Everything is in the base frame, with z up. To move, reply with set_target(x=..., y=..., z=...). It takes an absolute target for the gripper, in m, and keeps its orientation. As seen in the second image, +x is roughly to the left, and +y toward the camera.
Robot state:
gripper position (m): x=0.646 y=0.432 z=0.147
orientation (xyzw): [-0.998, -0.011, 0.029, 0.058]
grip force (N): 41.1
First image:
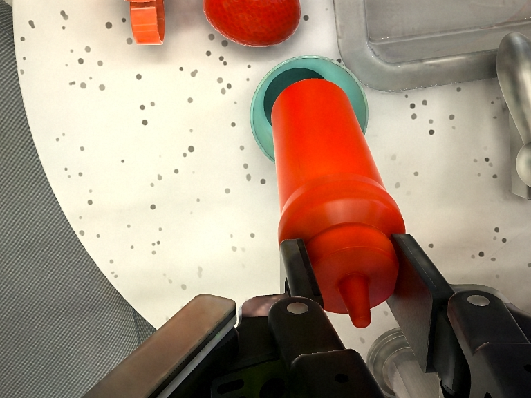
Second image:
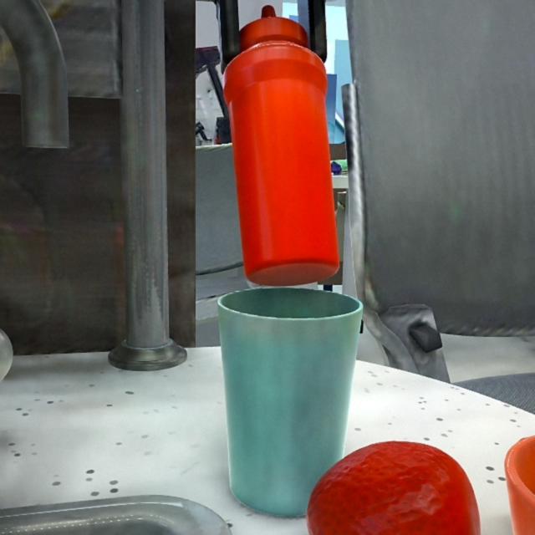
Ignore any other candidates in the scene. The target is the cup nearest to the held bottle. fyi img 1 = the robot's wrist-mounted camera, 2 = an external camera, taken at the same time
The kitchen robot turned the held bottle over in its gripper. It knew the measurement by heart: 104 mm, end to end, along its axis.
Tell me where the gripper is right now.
x=0.646 y=0.432 z=0.147
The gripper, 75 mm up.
set_target(x=0.646, y=0.432, z=0.222)
